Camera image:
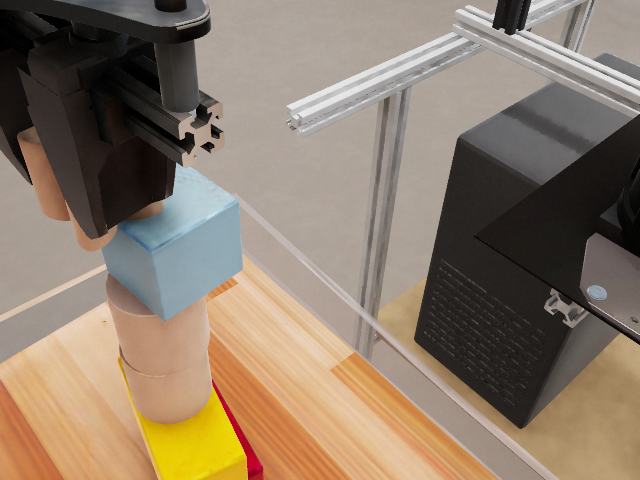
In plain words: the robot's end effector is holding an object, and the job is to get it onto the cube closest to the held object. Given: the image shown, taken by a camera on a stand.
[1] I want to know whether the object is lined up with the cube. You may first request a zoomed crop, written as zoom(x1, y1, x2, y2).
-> zoom(0, 10, 360, 370)
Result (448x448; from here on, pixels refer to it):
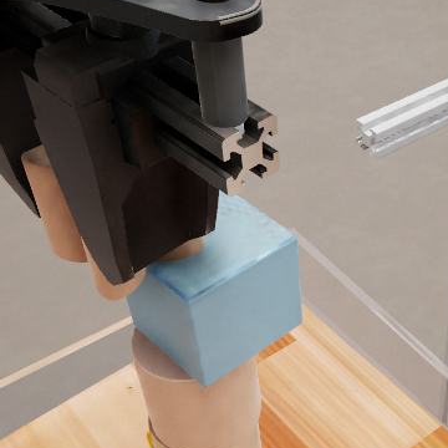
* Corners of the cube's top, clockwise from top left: [107, 236], [218, 178], [299, 235], [186, 303]
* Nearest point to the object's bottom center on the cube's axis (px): [203, 234]

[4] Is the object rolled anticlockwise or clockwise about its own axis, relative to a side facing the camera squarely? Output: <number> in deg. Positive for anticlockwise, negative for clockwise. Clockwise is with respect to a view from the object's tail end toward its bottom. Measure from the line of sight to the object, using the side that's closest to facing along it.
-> 27
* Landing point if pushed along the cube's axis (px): [129, 247]
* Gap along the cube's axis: 1 mm
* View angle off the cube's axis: 50°

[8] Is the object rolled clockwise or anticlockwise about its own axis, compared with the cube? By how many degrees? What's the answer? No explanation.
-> Anticlockwise, 2°

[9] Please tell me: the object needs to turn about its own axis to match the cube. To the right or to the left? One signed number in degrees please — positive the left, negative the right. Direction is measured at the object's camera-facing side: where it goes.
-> 2
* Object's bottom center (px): [128, 245]
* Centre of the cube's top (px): [203, 236]
